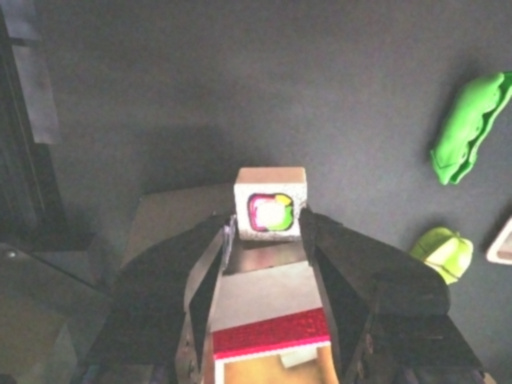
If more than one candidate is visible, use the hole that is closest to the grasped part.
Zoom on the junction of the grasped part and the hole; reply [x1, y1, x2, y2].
[220, 170, 350, 300]
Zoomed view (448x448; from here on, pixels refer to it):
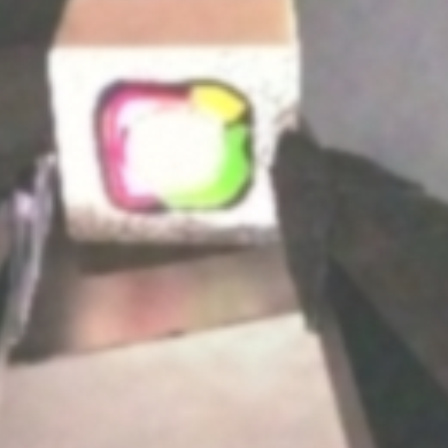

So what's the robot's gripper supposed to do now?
Turn the grasped part 17° anticlockwise, as seen from its back end. Then push it straight in.

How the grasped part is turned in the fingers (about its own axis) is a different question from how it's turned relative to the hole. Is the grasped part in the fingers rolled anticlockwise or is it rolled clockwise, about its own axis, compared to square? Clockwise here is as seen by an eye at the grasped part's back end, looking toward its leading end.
clockwise

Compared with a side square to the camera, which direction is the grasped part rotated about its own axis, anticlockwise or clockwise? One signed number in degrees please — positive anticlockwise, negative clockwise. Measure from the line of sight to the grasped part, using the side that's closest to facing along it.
-4
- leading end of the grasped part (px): (181, 206)
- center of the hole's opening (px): (181, 215)
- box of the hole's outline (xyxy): [60, 160, 312, 280]
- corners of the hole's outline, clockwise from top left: (60, 195), (265, 160), (312, 237), (82, 280)
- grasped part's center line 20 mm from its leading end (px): (179, 107)
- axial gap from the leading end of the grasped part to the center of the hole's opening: 1.8 mm
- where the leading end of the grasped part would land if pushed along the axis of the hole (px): (181, 214)
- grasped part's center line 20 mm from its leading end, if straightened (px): (178, 108)
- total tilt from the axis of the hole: 1°
